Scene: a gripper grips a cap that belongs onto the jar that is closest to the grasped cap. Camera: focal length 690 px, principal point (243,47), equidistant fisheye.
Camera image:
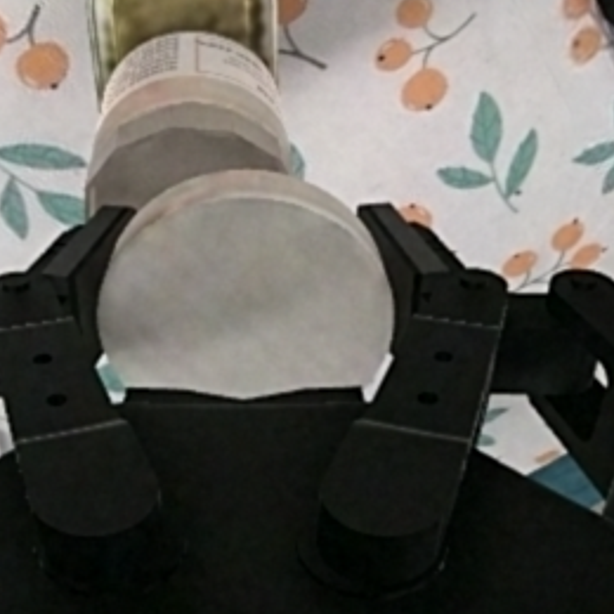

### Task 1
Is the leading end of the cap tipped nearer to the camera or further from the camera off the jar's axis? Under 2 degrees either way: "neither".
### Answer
Further
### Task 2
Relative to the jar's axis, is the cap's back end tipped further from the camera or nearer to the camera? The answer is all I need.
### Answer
Nearer
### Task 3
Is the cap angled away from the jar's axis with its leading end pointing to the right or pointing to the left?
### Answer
Right
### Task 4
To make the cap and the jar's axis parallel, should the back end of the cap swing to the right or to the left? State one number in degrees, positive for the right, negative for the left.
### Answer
4
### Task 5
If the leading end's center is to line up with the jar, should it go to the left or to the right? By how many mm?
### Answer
10.4 mm left
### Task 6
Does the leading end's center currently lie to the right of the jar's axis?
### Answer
Yes
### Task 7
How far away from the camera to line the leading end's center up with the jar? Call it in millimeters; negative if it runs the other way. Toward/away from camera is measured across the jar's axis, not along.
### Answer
-3.0
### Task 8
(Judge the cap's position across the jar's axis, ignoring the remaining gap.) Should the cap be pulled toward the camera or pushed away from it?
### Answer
pulled
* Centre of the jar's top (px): (191,220)
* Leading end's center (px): (246,298)
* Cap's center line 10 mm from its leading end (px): (245,325)
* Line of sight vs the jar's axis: 39 degrees
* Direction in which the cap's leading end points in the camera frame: [0.01, -0.17, 0.99]
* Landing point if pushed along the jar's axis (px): (239,228)
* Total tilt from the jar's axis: 16 degrees
